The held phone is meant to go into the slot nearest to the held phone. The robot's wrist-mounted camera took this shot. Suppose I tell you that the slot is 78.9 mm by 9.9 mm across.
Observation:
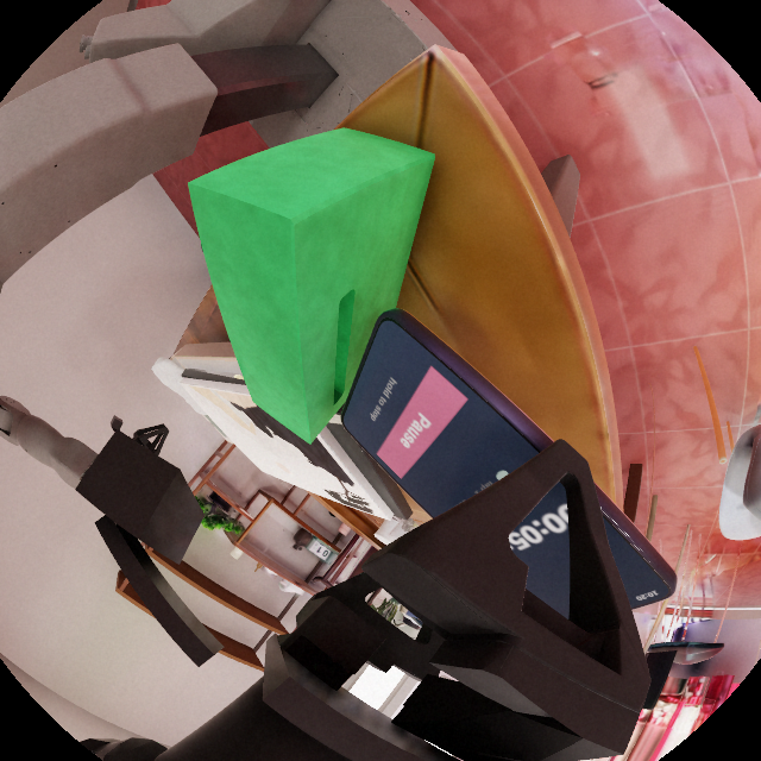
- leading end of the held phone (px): (360,370)
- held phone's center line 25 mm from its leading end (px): (400,408)
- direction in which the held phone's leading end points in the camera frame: [-0.69, -0.66, 0.30]
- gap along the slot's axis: 10 mm
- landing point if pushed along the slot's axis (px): (343,359)
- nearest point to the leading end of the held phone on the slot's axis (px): (360,369)

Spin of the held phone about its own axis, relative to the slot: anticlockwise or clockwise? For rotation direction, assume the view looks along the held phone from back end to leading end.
clockwise

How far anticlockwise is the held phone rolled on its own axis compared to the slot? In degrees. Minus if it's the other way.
-13

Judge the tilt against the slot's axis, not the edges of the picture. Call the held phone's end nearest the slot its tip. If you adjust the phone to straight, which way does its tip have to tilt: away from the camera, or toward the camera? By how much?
Toward the camera, 8 degrees

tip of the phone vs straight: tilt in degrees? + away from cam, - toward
+8°

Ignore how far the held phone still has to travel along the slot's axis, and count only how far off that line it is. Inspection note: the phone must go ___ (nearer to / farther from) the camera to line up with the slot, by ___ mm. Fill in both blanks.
Nearer to, 3 mm

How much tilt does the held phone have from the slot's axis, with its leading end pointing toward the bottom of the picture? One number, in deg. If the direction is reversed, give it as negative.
-12
